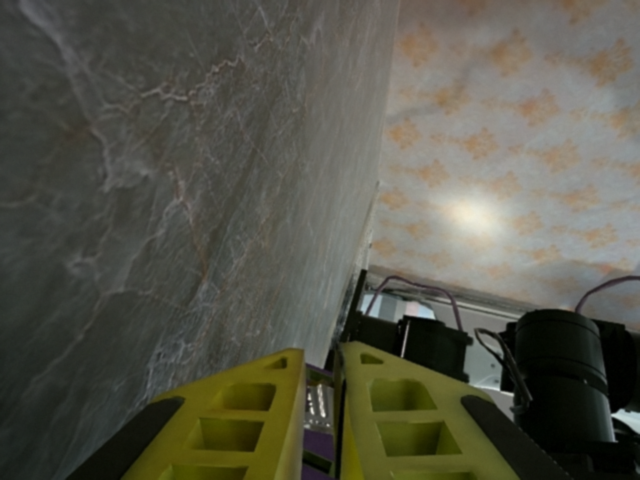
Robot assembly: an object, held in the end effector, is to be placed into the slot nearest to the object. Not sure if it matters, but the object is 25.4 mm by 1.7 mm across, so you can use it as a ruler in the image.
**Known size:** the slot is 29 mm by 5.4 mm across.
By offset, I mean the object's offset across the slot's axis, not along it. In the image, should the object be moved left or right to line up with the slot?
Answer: Left
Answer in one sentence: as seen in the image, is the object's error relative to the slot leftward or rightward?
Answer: Its error is rightward.
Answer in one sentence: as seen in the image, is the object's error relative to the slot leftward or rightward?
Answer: Its error is rightward.
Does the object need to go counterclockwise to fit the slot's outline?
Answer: No
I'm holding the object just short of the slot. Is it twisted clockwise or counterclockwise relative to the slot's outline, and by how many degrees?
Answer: Counterclockwise, 11.5 degrees.
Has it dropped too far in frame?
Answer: Yes
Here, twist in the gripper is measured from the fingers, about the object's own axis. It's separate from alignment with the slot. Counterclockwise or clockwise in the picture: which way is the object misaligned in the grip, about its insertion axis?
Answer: clockwise
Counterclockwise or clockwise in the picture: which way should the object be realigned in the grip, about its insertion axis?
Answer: counterclockwise
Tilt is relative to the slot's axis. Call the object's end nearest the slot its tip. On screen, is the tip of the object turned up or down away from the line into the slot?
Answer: up
